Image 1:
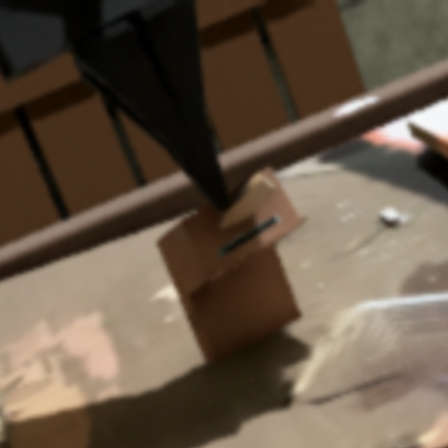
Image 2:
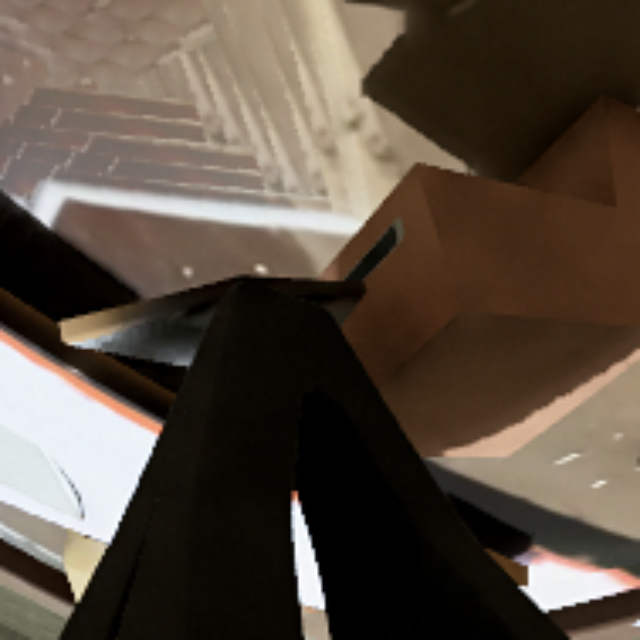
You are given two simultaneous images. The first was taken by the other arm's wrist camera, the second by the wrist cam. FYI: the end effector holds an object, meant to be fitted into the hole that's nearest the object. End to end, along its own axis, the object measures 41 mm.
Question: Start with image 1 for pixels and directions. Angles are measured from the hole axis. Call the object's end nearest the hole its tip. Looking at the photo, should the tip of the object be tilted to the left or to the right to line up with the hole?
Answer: To the left.
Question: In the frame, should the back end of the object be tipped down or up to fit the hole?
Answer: down
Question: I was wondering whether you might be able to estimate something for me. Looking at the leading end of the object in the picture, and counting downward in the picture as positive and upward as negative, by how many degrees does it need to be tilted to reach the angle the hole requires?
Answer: -10.5°
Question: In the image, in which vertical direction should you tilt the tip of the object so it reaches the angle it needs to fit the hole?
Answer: Up
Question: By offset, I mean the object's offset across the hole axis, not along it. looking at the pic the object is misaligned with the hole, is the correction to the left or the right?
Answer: to the right
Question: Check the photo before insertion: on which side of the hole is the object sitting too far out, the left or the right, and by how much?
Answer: The left, 4 mm
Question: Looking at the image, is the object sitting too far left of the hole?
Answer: Yes
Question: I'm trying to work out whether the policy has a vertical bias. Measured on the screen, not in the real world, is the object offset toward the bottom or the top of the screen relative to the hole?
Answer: Top
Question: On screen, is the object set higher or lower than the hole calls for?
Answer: higher
